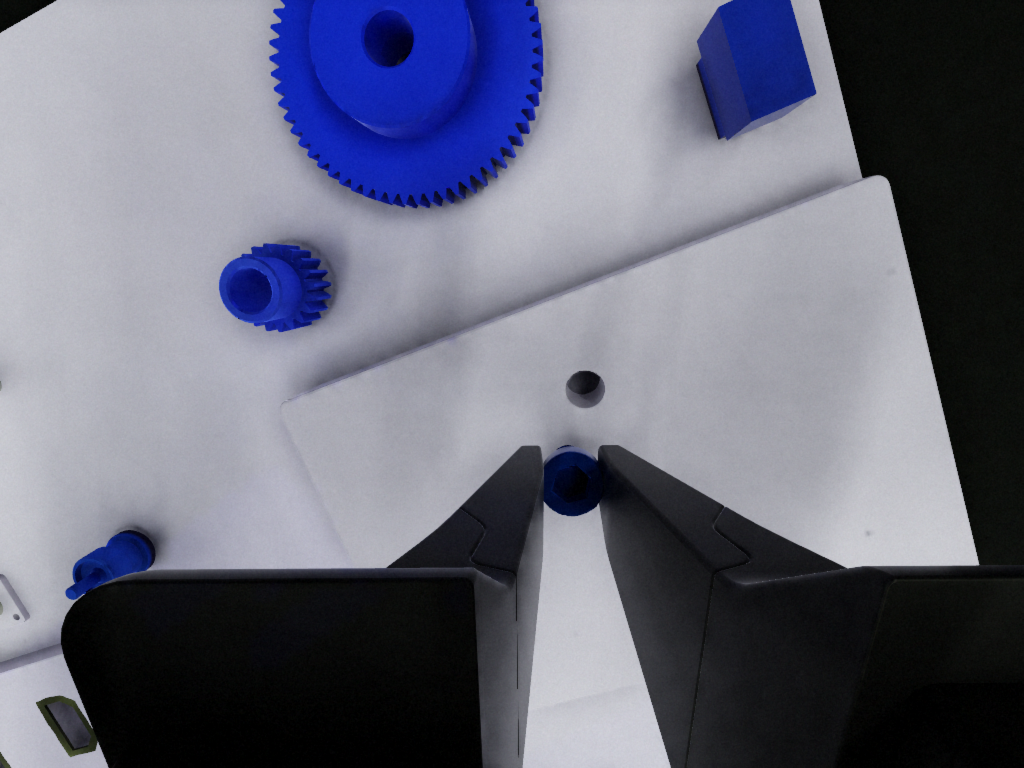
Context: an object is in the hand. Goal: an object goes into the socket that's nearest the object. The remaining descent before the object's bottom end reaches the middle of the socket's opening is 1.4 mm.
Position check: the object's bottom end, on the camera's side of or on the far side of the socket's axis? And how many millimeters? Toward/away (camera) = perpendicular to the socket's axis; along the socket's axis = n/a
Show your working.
Leading end at (568, 461), socket at (585, 389)
Gap along the axis ≈ 1.4 mm
Pushed straight in, it lands at (567, 459)
Its miss has a component of 67.6 px away from the camera
Scale that way ≈ 3.91 px/mm
Offset = 67.6 / 3.91 = 17.3 mm
Answer: 17.3 mm to the far side

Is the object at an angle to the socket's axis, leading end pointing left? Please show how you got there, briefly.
Leading end at (568, 461)
20 mm back along its center line: (571, 476)
If it were straight, that would be at (569, 496)
The difference has a component of 3.7 px right
At about 4.81 px/mm, that's 3.7 / 4.81 = 0.8 mm
Its rear end leans asin(0.8 / 20) = 2° that way, so its leading end points left
Answer: yes

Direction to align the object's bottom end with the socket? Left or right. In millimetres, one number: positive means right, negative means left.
6.1

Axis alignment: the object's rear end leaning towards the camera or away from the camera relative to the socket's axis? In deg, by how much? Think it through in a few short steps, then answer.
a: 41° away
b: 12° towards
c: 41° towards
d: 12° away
If it were straight, the object would be seen about 21° from end-on
It's seen about 9° from end-on
Its rear end leans 21 - 9 = 12° towards the camera, so its leading end points away from the camera
Answer: b

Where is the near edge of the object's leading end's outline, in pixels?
(566, 444)

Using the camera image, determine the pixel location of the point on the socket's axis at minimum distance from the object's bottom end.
(585, 390)
